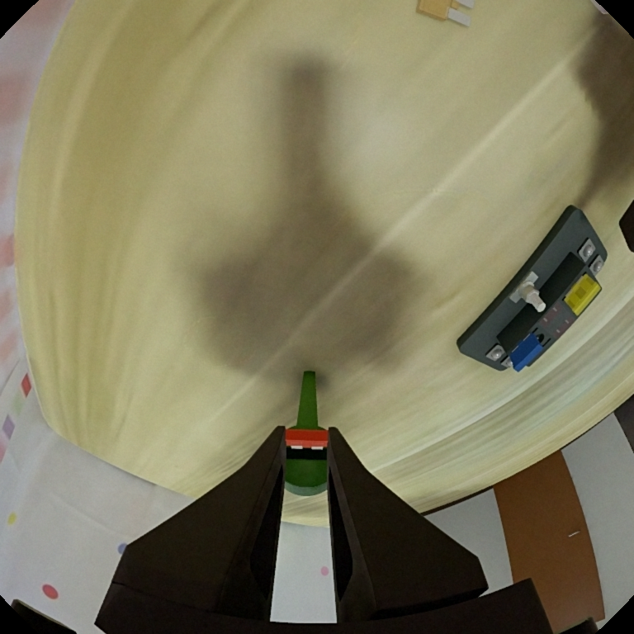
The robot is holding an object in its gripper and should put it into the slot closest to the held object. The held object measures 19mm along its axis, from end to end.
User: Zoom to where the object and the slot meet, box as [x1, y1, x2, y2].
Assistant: [250, 370, 350, 470]
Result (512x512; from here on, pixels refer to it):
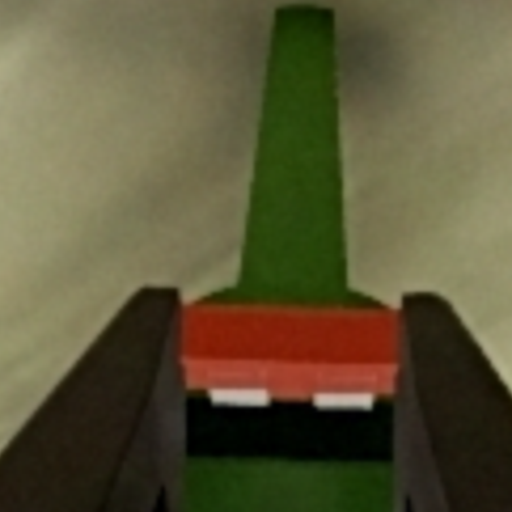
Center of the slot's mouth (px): (287, 430)
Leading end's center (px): (291, 403)
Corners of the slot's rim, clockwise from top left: (177, 397), (399, 404), (400, 461), (173, 454)
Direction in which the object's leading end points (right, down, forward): [-0.02, 0.66, 0.75]
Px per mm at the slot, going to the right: 11.3
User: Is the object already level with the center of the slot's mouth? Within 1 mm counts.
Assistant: No
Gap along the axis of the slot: 6 mm
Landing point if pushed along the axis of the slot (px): (292, 432)
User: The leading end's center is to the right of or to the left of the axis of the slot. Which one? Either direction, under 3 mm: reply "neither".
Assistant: neither
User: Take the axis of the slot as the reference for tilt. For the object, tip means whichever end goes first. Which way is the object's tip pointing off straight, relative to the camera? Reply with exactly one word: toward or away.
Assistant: away
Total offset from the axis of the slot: 0 mm
